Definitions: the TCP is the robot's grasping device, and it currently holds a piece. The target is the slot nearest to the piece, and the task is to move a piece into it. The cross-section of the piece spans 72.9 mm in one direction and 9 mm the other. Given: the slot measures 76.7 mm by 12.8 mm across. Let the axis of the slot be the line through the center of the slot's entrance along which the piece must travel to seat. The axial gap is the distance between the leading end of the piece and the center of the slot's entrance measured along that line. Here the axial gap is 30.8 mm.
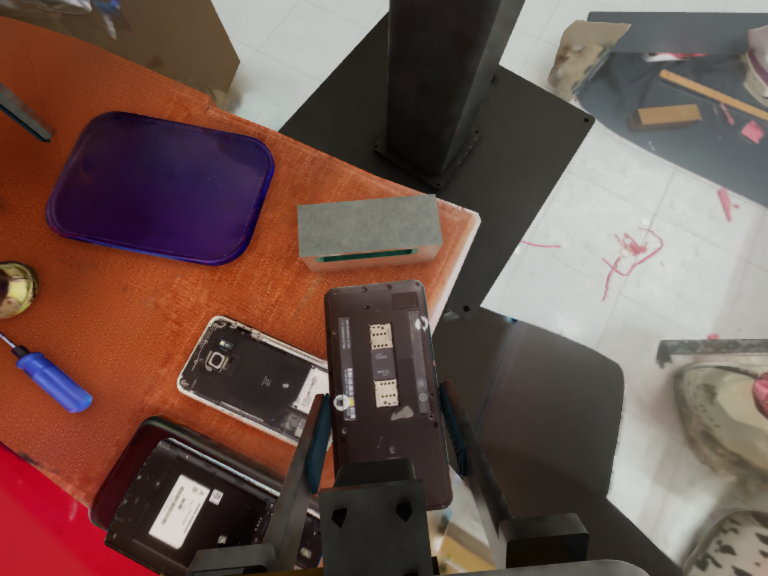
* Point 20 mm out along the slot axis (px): (368, 278)

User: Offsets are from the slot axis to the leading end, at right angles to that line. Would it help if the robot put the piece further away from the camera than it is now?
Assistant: Yes

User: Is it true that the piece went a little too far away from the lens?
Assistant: No
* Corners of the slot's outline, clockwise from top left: (319, 257), (413, 248), (411, 254), (322, 262)
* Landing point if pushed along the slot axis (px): (369, 245)
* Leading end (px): (373, 284)
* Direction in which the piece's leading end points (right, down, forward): [-0.11, -0.97, 0.21]
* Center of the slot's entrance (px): (366, 255)

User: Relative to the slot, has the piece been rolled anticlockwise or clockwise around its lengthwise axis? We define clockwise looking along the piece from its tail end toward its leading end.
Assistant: Anticlockwise

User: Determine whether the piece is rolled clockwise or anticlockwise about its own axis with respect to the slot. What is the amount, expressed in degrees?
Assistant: Anticlockwise, 2°
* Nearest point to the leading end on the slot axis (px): (370, 291)
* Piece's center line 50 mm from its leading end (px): (380, 354)
